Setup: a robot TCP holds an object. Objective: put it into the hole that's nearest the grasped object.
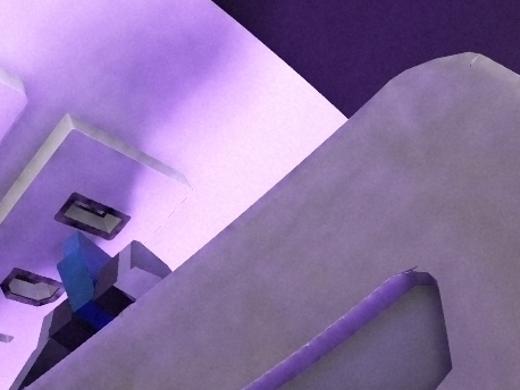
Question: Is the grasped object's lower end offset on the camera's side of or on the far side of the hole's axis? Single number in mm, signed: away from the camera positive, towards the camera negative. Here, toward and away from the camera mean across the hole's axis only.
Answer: +2
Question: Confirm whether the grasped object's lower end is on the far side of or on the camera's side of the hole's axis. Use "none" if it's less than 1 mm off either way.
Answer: far side
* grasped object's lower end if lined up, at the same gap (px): (102, 244)
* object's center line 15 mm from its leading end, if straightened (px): (104, 289)
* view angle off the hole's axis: 44 degrees
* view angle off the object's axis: 37 degrees
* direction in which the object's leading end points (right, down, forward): [-0.13, -0.48, 0.87]
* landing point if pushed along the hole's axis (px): (83, 226)
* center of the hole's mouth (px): (93, 218)
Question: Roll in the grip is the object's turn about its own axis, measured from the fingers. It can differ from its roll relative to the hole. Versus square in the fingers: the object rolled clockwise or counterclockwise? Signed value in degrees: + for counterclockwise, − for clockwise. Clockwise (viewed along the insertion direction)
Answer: -3
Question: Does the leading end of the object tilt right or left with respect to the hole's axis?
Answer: right
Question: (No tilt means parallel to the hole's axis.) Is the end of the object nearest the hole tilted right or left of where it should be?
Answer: right
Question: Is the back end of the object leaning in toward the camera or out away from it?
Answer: toward
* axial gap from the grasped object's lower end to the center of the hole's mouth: 12 mm
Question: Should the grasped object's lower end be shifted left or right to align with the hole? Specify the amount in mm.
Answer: 4 mm right
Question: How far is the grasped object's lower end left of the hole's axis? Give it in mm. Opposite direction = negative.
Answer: +4
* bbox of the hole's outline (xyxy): [62, 199, 123, 235]
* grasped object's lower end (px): (92, 253)
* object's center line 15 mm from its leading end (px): (95, 284)
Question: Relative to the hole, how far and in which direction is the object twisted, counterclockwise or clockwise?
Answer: It's twisted 11° clockwise.
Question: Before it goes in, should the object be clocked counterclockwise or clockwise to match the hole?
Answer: counterclockwise
